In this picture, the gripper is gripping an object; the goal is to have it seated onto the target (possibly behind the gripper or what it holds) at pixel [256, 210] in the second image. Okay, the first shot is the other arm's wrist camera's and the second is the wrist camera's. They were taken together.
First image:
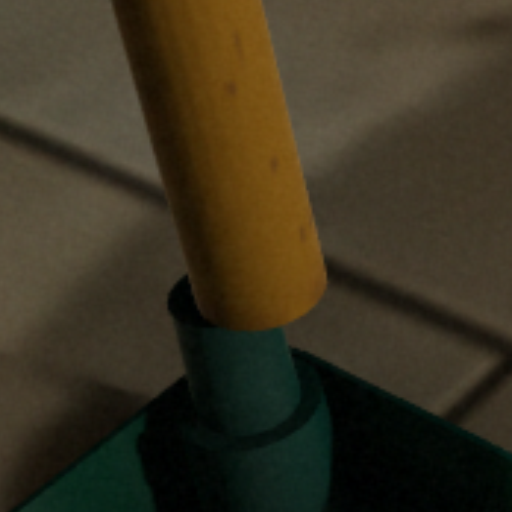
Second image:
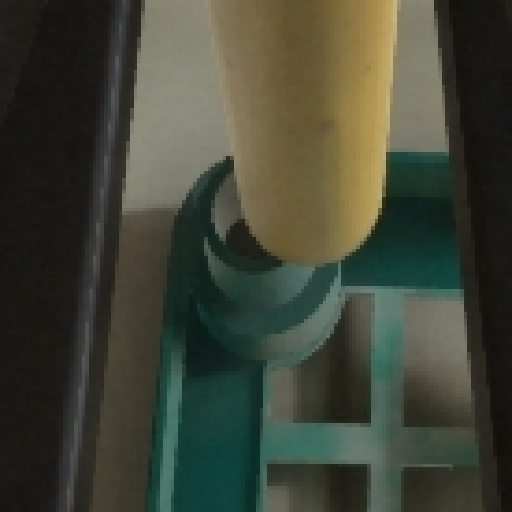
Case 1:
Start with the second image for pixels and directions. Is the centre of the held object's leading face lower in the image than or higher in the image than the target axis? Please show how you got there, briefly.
Leading end at (311,186), target at (256,210)
Gap along the axis ≈ 2.6 mm
Pushed straight on, it lands at (311,191)
Its miss has a component of 18.5 px toward the top of the picture
Scale that way ≈ 7.96 px/mm
Offset = 18.5 / 7.96 = 2.3 mm
=> higher

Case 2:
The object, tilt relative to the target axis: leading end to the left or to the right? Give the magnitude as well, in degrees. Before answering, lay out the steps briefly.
Leading end at (311,186)
50 mm back along its center line: (306,72)
If it were straight, that would be at (304,74)
The difference has a component of 1.1 px to the right
At about 8.78 px/mm, that's 1.1 / 8.78 = 0.1 mm
Its top leans asin(0.1 / 50) = 0° that way
=> 0°
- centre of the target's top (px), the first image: (218,294)
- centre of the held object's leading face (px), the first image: (261,288)
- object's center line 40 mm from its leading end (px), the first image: (205,70)
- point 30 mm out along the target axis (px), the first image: (174,135)
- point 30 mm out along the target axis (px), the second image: (246,150)
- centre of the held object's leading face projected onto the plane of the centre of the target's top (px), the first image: (265,301)
